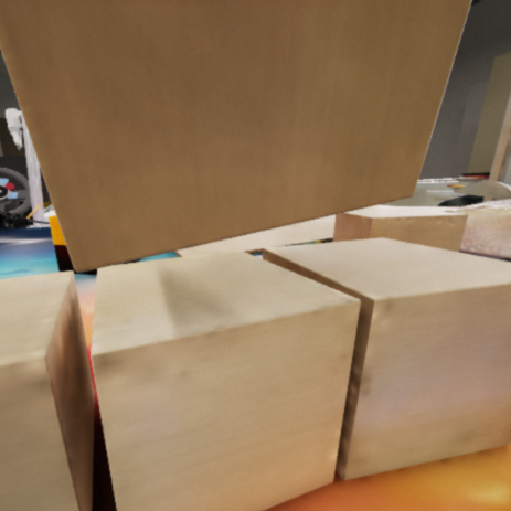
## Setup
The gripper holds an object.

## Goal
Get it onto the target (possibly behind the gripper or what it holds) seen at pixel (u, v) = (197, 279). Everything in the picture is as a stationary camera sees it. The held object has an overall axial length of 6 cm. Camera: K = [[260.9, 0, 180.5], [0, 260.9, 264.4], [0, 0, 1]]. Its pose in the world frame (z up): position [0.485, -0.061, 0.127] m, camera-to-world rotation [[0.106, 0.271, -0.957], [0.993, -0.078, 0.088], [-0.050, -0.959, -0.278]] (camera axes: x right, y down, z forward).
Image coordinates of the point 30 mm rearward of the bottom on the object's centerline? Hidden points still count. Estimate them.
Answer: (193, 41)
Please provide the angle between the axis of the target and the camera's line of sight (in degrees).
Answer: 71°
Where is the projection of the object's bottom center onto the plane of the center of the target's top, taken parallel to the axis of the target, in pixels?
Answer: (205, 288)
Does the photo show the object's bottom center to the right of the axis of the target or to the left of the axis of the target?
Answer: Right
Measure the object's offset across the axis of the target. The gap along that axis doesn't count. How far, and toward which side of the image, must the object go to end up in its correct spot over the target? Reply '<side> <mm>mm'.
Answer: left 2.2mm
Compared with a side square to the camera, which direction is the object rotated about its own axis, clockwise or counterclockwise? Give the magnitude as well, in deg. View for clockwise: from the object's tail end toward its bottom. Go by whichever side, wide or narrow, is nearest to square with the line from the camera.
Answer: Counterclockwise, 21°
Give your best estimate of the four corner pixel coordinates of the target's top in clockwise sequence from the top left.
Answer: (96, 266), (240, 249), (364, 300), (88, 355)
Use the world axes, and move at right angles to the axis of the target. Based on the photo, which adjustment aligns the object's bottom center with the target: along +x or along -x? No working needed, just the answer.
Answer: -x
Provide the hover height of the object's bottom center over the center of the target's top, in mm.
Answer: 24.4 mm
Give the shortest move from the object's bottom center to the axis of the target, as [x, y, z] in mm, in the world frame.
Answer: [-8.1, -0.9, 0.0]
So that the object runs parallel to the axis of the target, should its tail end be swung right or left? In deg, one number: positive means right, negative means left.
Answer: 3
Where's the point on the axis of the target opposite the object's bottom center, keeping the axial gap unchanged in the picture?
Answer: (194, 195)
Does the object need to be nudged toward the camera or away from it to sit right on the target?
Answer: Away from it
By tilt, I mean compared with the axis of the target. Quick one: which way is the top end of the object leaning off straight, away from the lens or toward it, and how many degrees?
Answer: Toward the lens, 11°
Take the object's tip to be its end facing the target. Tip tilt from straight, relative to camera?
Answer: 11° away from the camera.
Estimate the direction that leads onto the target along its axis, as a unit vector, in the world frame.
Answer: [0.00, 0.00, -1.00]
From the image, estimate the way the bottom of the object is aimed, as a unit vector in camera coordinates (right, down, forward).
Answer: [0.11, 0.88, 0.46]
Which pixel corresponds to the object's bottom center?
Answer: (203, 196)
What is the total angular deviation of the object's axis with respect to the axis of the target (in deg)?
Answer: 12°
